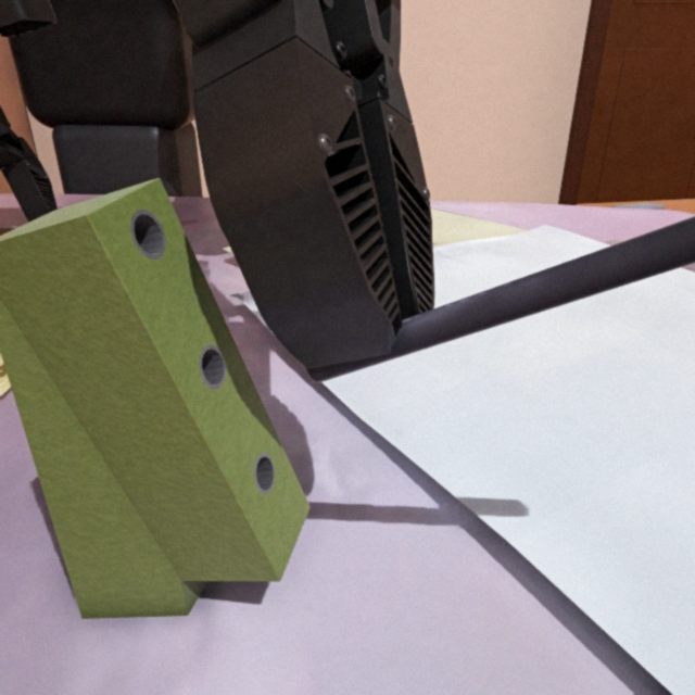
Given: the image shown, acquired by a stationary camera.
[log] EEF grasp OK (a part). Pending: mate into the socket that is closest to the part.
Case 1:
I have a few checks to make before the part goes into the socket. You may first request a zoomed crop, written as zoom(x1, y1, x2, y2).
zoom(150, 320, 330, 500)
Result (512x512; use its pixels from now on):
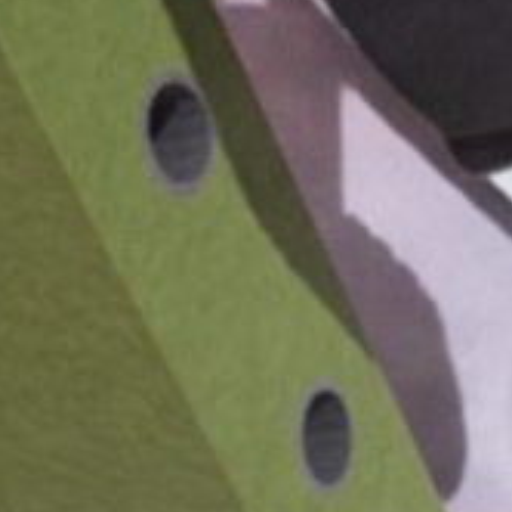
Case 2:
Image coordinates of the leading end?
x=463, y=136
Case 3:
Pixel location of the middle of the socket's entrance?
x=180, y=133
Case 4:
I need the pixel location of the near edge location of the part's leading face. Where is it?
x=439, y=142
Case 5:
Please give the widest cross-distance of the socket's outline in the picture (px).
103
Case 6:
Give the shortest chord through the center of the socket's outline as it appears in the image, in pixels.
60
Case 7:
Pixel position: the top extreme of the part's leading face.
x=451, y=92
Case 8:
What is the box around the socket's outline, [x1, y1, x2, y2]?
[148, 82, 210, 184]
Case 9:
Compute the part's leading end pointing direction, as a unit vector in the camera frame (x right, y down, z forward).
[-0.83, 0.29, 0.48]
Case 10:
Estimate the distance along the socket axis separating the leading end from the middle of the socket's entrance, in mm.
24
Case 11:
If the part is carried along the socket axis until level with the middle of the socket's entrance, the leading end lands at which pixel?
x=233, y=170
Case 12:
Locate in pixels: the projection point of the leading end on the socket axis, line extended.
x=419, y=95
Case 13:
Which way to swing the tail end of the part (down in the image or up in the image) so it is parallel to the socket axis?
Down
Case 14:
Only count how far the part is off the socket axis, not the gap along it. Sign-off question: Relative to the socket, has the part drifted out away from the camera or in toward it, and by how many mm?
Out away from the camera, 8 mm
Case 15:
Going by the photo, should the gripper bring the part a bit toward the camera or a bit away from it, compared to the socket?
A bit toward the camera, 8 mm.
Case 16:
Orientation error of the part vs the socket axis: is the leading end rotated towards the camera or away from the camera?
Away
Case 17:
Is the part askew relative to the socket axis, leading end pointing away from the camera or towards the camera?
Away
